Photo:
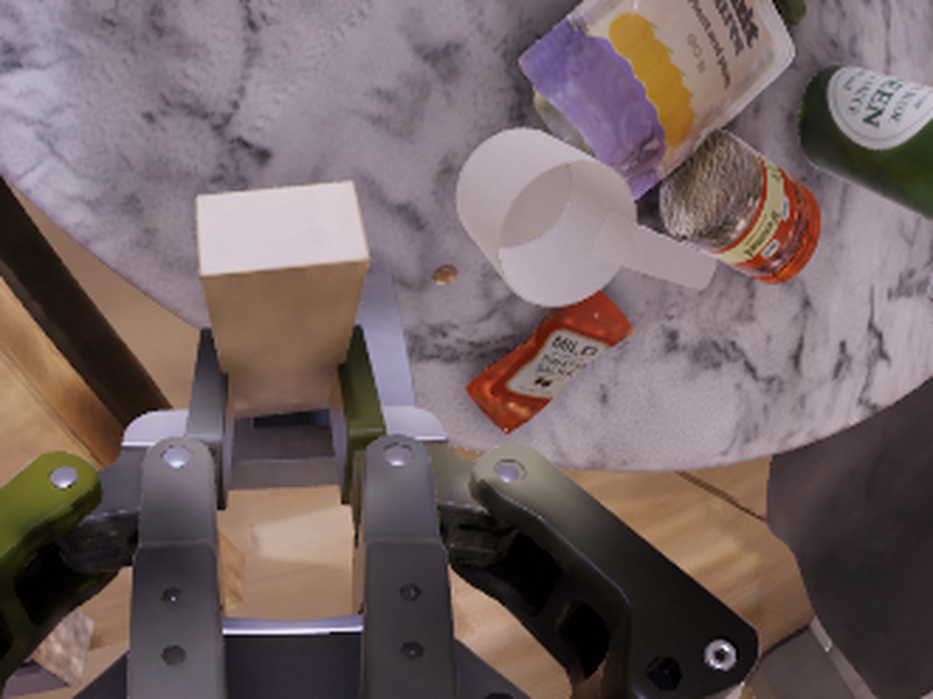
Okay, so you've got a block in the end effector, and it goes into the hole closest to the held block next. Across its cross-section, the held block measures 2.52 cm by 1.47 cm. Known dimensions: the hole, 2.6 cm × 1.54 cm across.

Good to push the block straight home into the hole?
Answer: No. Tilt the block's rear end 12.2° away from the camera, pivoting on its leading end. Twist it 3.9° clockwise, as seen from its rear end. Move the block 5.3 mm right and 1.9 mm toward the camera. Then push it straight in.

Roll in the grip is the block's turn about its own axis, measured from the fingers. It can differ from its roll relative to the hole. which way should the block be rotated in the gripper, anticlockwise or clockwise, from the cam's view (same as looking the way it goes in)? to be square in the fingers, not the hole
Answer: clockwise

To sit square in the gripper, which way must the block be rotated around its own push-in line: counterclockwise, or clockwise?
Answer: It must be rotated clockwise, by 5.5 degrees.
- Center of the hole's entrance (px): [301, 399]
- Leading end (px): [280, 386]
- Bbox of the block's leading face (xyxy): [228, 354, 334, 419]
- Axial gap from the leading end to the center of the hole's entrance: 3.2 mm
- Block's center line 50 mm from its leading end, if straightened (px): [275, 253]
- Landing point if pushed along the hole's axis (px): [280, 392]
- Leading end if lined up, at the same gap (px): [301, 392]
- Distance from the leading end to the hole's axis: 5.7 mm
